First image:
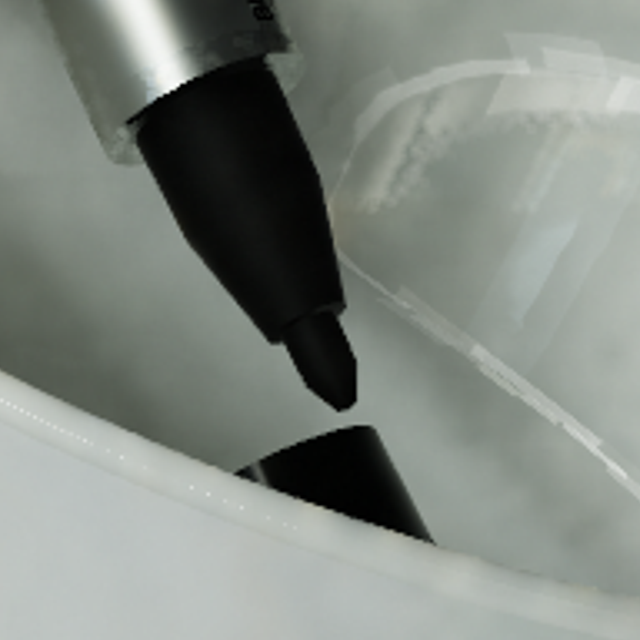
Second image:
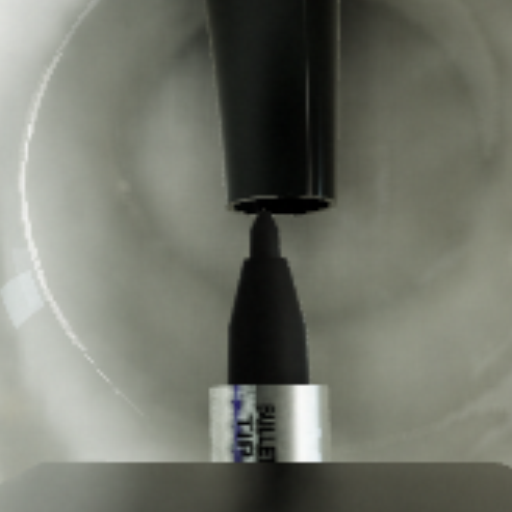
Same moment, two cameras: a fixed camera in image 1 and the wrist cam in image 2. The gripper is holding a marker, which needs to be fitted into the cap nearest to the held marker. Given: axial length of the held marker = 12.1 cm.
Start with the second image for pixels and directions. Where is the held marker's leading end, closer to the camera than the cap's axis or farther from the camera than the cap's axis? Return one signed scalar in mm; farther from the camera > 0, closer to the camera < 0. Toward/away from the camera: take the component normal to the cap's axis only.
-6.4

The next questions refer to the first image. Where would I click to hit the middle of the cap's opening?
(276, 477)

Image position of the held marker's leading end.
(348, 410)

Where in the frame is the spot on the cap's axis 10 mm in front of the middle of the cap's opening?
(217, 350)

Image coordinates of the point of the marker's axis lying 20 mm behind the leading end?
(228, 157)

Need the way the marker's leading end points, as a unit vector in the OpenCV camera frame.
[0.42, 0.89, -0.16]

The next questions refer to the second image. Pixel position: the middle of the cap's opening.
(281, 206)

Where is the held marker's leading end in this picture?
(264, 209)

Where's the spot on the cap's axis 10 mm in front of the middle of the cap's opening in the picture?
(283, 277)

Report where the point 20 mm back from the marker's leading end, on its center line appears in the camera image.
(268, 358)

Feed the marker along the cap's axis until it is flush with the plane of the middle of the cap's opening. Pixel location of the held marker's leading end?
(263, 197)

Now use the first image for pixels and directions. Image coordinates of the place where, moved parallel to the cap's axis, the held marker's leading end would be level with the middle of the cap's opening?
(358, 431)

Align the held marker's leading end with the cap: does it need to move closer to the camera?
no

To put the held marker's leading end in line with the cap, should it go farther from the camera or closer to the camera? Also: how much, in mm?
1.9 mm farther
